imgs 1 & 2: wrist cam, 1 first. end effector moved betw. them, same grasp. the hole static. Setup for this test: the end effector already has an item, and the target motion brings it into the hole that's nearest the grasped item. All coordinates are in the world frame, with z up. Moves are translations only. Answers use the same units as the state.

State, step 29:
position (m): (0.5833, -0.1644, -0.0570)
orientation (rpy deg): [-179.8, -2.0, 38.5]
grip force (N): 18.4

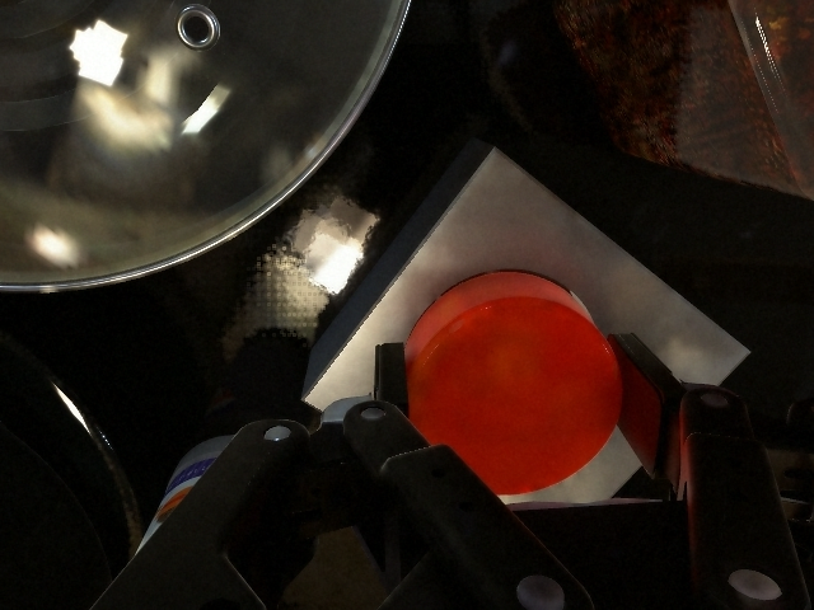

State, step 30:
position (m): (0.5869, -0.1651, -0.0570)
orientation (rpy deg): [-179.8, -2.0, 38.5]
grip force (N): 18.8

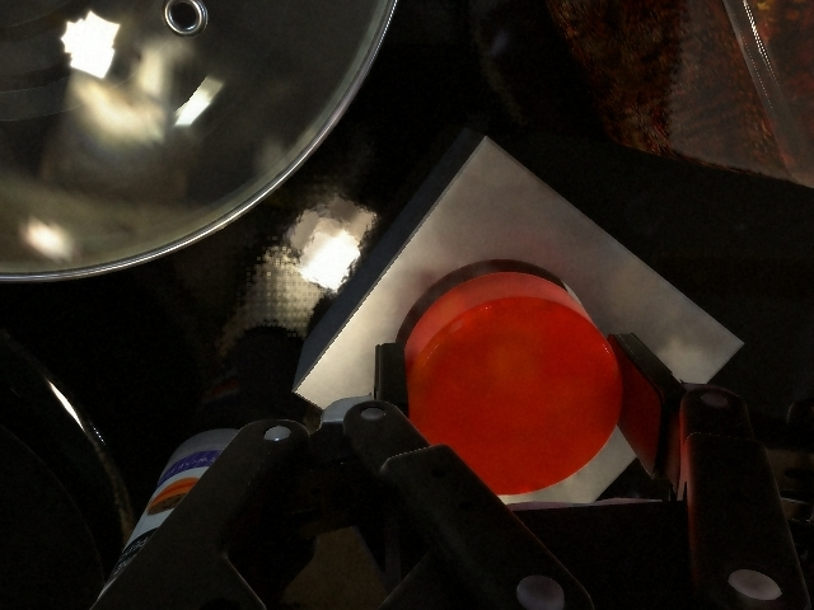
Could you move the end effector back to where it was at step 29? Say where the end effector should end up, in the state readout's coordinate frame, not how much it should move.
(0.5833, -0.1644, -0.0570)
